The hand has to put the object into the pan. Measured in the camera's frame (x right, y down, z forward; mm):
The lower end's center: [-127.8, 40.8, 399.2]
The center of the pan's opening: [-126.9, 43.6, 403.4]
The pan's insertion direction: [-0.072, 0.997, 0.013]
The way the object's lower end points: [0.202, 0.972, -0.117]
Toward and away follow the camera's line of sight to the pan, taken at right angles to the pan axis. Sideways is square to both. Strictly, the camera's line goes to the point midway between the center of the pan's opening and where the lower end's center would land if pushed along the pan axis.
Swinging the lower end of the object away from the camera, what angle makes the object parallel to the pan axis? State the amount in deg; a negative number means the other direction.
12

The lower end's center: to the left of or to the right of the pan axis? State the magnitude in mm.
Left, 2.4 mm

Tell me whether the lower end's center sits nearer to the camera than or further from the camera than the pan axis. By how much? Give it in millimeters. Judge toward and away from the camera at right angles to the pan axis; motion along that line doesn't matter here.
Nearer, 3.6 mm

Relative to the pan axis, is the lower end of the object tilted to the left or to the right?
Right
